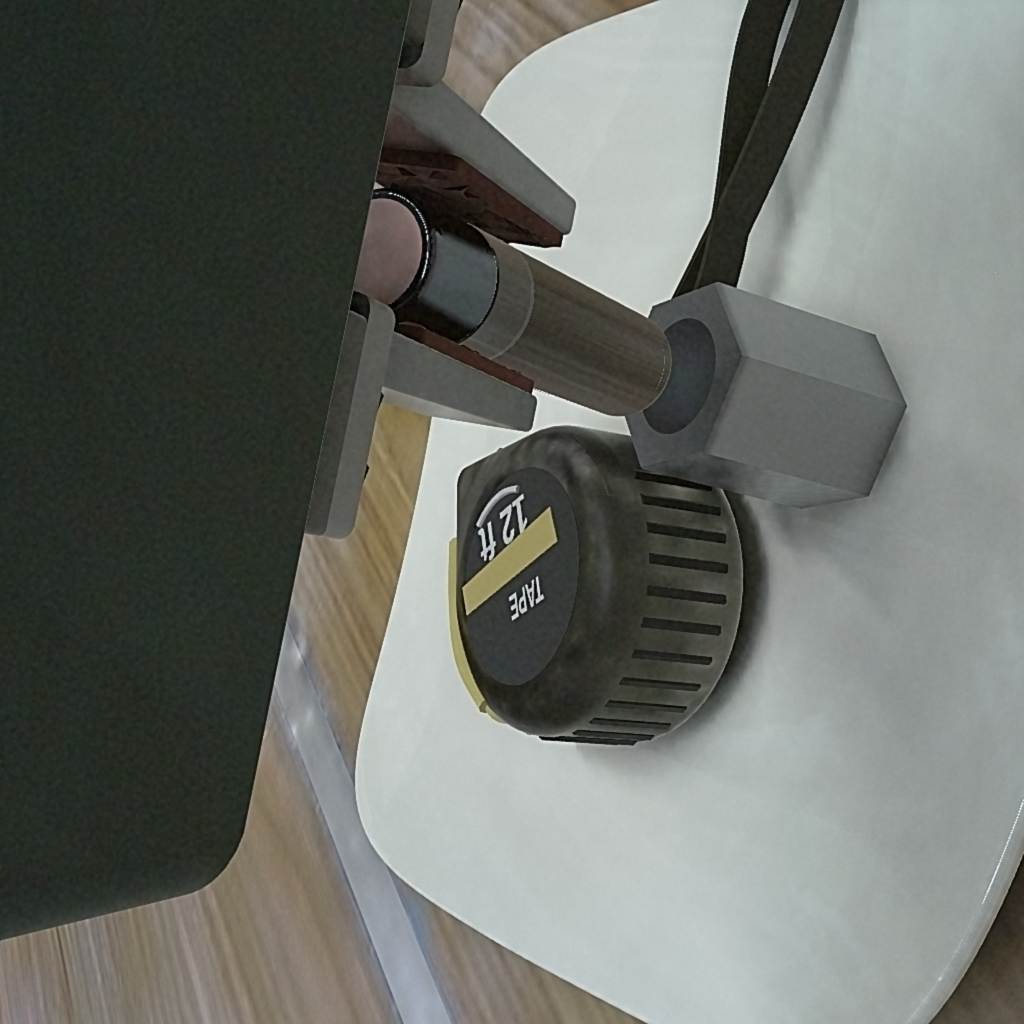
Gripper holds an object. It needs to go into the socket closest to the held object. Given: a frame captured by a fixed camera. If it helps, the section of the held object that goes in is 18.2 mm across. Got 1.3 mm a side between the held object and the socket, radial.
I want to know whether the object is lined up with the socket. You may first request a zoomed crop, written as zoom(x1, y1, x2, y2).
zoom(230, 130, 790, 690)
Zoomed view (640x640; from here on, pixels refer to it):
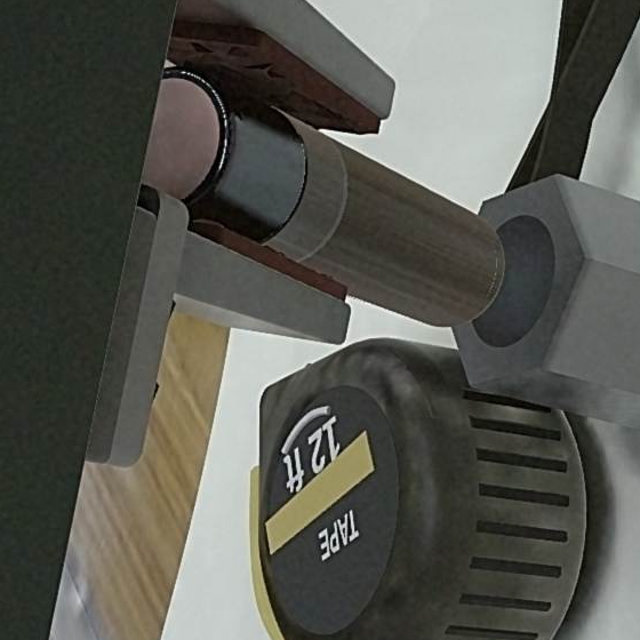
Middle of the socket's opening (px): (511, 281)
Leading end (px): (452, 269)
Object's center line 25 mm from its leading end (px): (375, 235)
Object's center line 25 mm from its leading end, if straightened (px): (314, 229)
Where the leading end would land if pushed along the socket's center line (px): (509, 286)

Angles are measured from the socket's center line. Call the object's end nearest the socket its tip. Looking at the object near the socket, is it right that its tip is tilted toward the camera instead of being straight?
No

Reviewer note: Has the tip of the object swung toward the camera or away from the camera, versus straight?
The tip has swung 27.9° away from the camera.
